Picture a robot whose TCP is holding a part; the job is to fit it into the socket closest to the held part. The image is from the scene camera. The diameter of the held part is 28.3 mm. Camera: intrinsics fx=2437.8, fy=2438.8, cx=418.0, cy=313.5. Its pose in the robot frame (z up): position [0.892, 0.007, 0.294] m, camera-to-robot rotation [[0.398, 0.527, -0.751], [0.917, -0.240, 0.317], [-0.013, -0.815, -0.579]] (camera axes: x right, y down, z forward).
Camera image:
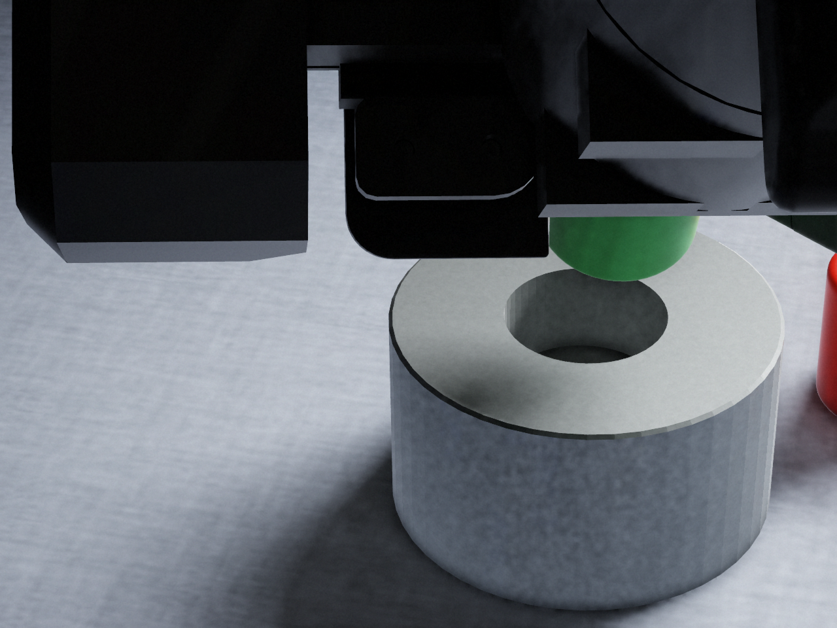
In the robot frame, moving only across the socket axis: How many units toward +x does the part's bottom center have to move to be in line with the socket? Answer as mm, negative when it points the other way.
-1.0
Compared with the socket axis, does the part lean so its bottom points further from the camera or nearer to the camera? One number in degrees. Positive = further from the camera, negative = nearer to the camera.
22
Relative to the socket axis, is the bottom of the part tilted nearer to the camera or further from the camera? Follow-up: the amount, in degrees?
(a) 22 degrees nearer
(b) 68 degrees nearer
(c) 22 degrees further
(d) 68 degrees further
c
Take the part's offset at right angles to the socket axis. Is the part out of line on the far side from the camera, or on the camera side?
On the far side from the camera, 1.4 mm.
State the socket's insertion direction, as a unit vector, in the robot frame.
[0.00, 0.00, -1.00]
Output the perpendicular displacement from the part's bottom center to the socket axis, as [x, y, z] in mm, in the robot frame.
[-1.0, -4.8, 0.0]
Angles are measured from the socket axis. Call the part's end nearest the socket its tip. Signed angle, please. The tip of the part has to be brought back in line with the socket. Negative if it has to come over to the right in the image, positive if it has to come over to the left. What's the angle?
-5°
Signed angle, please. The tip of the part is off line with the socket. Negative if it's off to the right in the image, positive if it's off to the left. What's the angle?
5°
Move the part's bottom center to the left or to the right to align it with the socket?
Left
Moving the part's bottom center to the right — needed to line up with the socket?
No
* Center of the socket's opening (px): (585, 314)
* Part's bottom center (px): (616, 217)
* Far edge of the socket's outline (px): (587, 268)
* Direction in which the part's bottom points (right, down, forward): [-0.04, 0.54, 0.84]
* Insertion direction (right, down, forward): [0.01, 0.81, 0.58]
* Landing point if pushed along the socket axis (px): (612, 311)
